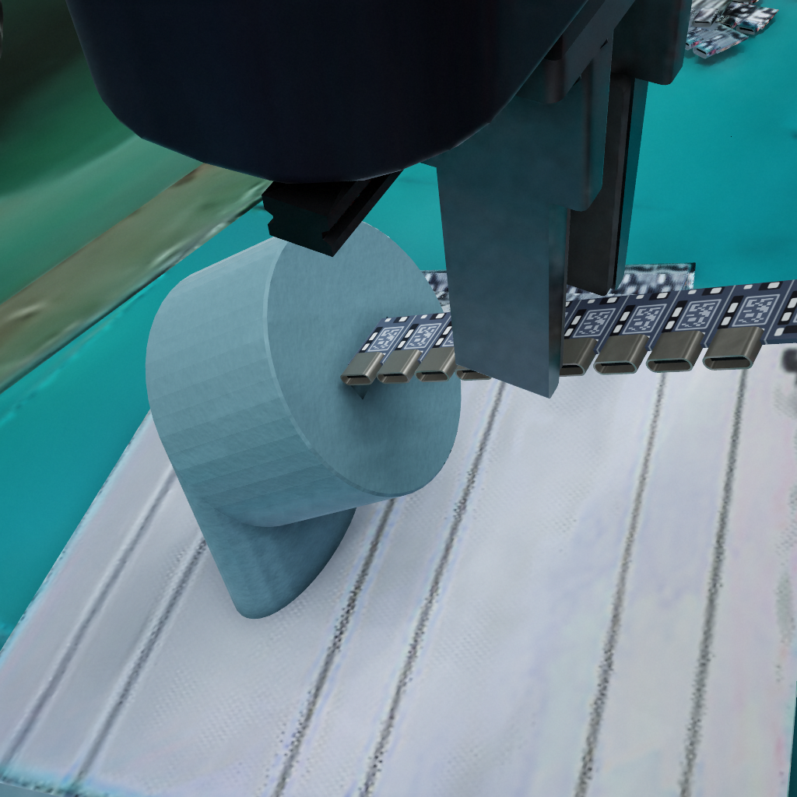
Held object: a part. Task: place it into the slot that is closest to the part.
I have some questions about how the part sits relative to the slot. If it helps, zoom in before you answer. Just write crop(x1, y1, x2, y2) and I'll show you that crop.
crop(210, 90, 660, 540)
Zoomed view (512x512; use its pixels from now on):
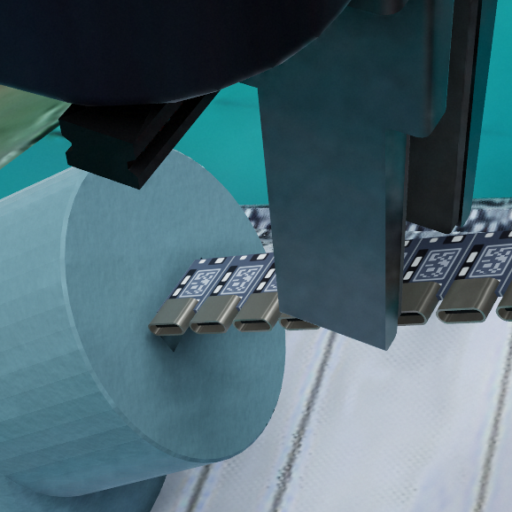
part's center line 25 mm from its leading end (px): (268, 287)
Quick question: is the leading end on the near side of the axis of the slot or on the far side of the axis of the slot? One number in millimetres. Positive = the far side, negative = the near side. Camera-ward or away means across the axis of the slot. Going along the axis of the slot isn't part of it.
-5.8
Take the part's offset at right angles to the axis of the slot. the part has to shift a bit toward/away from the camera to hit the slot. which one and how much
away, 5.8 mm
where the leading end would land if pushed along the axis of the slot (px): (164, 297)
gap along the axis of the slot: 1.9 mm
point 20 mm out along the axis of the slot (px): (262, 272)
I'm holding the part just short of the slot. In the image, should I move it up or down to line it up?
down
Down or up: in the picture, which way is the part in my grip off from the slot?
up
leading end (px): (171, 295)
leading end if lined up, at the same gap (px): (191, 296)
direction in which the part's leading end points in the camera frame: [-0.73, 0.03, 0.69]
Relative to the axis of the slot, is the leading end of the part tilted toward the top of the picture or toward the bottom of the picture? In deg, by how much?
up, 10 deg
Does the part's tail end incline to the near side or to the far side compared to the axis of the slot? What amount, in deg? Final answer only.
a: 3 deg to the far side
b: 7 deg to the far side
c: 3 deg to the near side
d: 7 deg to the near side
d
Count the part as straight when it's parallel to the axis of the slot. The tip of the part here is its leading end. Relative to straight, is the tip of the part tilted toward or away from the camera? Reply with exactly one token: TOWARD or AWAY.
AWAY
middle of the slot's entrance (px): (184, 299)
